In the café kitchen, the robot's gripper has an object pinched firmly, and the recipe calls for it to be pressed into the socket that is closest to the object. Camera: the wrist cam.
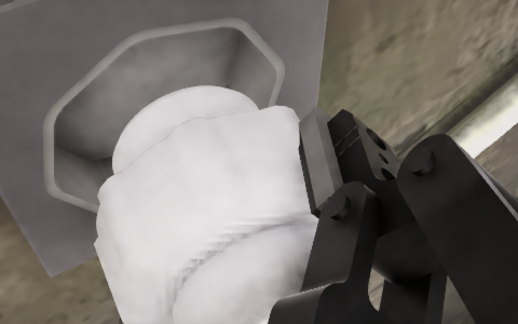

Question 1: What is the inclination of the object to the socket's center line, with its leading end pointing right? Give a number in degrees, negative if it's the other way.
5.4

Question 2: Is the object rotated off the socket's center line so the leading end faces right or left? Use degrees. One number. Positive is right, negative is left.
5.4

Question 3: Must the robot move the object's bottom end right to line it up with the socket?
no

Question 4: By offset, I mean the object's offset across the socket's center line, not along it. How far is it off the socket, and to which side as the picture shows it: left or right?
1.8 mm to the right

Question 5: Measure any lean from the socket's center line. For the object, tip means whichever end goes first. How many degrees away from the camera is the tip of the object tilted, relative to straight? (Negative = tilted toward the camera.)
2.6°

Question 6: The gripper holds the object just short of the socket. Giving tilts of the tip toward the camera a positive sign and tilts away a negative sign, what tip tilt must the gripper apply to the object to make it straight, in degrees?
+2.6°
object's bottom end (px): (185, 139)
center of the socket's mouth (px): (170, 127)
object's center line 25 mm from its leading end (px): (220, 208)
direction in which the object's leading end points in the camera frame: [-0.43, -0.77, 0.47]
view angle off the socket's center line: 53.1 degrees
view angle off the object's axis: 52.0 degrees
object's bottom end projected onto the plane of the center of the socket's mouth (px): (176, 124)
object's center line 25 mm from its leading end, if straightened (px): (229, 205)
